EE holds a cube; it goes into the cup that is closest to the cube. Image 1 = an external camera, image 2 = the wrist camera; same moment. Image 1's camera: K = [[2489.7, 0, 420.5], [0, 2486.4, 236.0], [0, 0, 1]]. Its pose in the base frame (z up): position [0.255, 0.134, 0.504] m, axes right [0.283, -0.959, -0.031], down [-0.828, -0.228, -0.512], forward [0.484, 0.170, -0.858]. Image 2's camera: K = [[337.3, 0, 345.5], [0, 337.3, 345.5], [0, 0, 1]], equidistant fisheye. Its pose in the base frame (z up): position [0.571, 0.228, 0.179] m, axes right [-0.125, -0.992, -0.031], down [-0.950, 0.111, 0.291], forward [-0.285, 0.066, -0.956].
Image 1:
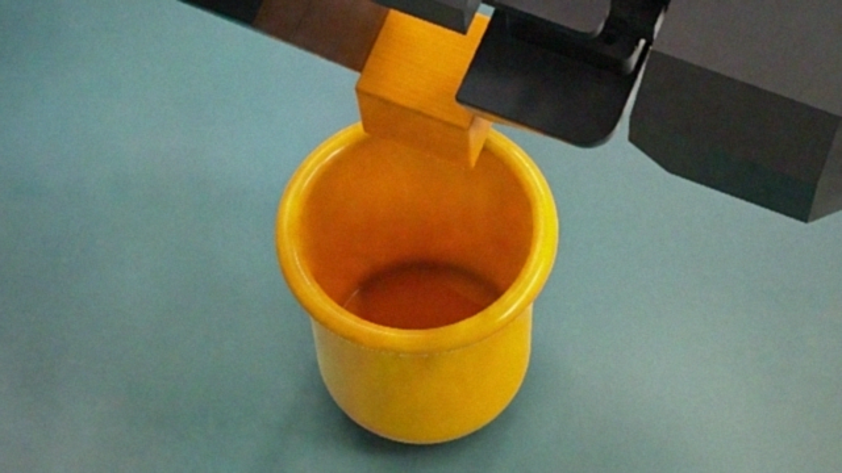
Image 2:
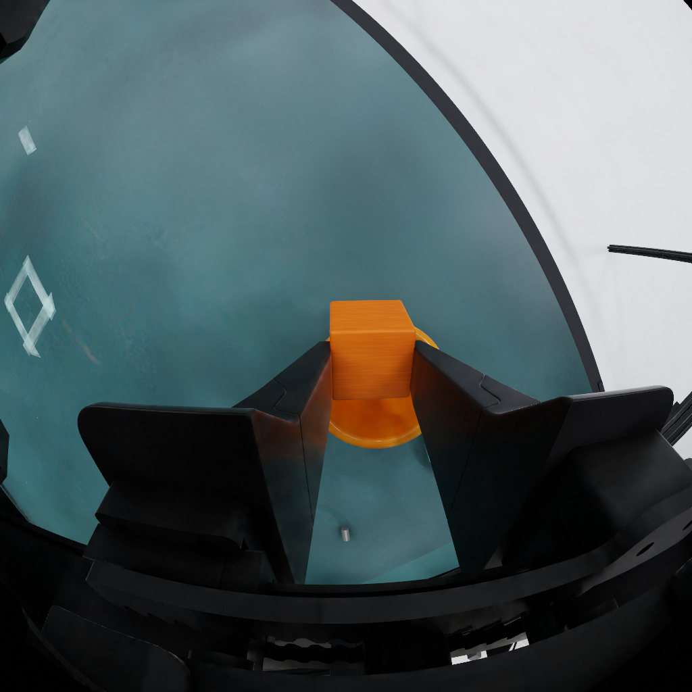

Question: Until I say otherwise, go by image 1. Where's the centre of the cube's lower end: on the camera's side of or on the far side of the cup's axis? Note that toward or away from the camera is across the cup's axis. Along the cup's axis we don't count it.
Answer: Far side
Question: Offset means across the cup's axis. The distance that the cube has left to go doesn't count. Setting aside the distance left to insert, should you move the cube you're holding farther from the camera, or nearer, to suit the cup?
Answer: Nearer
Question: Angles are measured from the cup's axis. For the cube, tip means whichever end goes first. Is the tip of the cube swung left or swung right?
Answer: It's swung right.
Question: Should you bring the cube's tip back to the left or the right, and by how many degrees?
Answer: The left, 2°
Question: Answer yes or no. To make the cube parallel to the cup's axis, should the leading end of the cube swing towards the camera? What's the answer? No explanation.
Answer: Yes
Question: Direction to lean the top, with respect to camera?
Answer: Away from the camera.
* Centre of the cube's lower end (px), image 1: (438, 101)
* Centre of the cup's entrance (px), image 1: (415, 224)
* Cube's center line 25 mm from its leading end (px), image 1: (433, 57)
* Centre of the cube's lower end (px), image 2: (365, 331)
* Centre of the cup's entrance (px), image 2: (378, 390)
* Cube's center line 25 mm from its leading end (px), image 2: (372, 367)
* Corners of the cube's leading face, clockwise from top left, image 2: (329, 300), (401, 299), (397, 359), (332, 361)
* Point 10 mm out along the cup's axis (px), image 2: (380, 401)
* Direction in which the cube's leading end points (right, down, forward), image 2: [-0.04, -0.48, 0.88]
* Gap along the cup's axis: 6 mm
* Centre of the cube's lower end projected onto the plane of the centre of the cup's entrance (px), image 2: (365, 327)
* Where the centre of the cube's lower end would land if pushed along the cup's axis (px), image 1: (439, 117)
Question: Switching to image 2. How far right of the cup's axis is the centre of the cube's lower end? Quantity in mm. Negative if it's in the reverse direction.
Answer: -2
